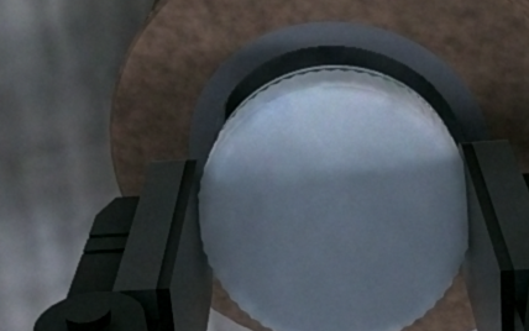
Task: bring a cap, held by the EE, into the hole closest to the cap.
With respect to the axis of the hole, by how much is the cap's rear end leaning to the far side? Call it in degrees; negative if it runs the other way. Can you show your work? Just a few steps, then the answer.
Leading end at [334, 192]
10 mm back along its center line: [335, 210]
If it were straight, that would be at [326, 229]
The difference has a component of 18.2 px to the near side
At about 6.02 px/mm, that's 18.2 / 6.02 = 3.0 mm
Its rear end leans asin(3.0 / 10) = 17° that way, so its leading end points to the far side
Final answer: -17

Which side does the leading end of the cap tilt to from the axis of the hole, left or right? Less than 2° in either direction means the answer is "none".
left
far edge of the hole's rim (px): [313, 266]
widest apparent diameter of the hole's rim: 256 px
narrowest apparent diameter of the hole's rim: 221 px
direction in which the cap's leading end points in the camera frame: [0.05, -0.12, 0.99]
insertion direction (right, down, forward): [0.17, -0.39, 0.90]
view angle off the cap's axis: 15°
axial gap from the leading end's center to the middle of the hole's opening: 9.0 mm
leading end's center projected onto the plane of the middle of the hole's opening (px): [342, 162]
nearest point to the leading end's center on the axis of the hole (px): [331, 192]
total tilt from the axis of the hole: 18°
